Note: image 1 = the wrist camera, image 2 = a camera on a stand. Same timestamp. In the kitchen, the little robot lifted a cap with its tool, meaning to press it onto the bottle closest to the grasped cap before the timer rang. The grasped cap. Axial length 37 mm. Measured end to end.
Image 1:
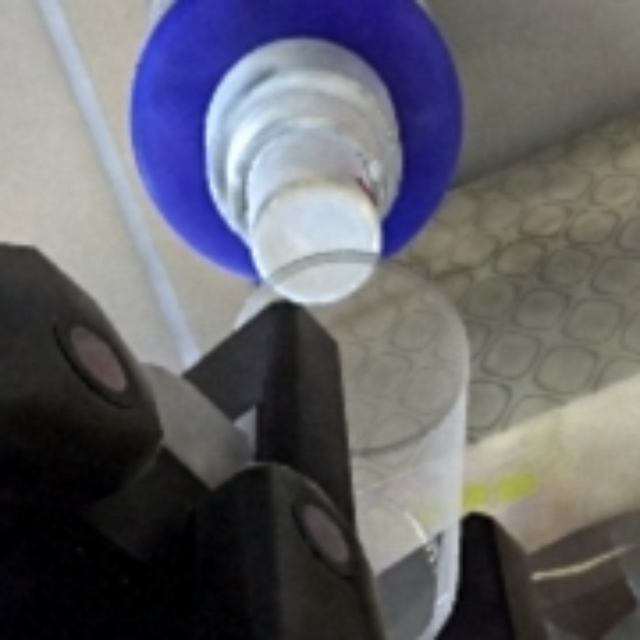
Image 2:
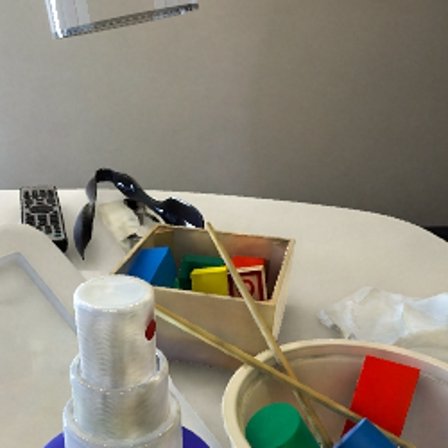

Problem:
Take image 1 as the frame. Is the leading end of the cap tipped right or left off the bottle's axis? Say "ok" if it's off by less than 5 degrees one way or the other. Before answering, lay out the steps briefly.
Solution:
Leading end at x=350, y=357
10 mm back along its center line: x=343, y=410
If it were straight, that would be at x=357, y=399
The difference has a component of 15.6 px left
At about 10.84 px/mm, that's 15.6 / 10.84 = 1.4 mm
Its back end leans asin(1.4 / 10) = 8° that way, so its leading end points right
Answer: right
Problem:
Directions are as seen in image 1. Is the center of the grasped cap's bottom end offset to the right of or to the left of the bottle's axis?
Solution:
right
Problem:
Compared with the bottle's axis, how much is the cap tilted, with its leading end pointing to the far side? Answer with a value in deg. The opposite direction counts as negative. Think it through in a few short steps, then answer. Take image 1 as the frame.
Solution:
Leading end at x=350, y=357
10 mm back along its center line: x=343, y=410
If it were straight, that would be at x=357, y=399
The difference has a component of 9.6 px to the far side
At about 9.88 px/mm, that's 9.6 / 9.88 = 1.0 mm
Its back end leans asin(1.0 / 10) = 6° that way, so its leading end points to the near side
Answer: -6
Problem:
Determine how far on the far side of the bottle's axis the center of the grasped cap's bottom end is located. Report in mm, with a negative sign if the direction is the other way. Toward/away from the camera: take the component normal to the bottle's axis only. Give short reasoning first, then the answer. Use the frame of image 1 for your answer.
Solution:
Image 1: leading end at x=350, y=357, bottle at x=317, y=244
Image 2: leading end at x=125, y=24, bottle at x=113, y=290
Let g be the gap along the axis, d the offset away from image 1's camera, and s the offset to the right in image 1
s ≈ 1.5 mm
In image 1 it looks 11.2 mm out along the axis: 0.33 g + 0.95 d - 0.01 s = 11.2
In image 2 it looks 41.1 mm out along the axis: 0.9 g - 0.27 d - 0.36 s = 41.1
Solving: g = 45.1 mm, d = -3.9 mm
Answer: -3.9
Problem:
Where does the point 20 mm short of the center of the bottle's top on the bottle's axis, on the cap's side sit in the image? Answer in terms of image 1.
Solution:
x=326, y=302
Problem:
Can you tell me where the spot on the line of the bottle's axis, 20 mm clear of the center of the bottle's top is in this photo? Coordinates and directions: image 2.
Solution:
x=109, y=189
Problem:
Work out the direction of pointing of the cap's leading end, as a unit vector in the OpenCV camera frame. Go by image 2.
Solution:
[0.17, 0.86, 0.49]
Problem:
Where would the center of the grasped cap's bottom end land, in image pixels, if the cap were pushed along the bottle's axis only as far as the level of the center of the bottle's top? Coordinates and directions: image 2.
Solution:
x=133, y=287
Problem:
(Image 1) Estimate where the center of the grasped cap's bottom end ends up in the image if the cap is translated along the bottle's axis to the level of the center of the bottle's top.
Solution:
x=324, y=213
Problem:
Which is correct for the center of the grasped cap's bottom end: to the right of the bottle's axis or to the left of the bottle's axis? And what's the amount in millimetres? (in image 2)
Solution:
3.8 mm right
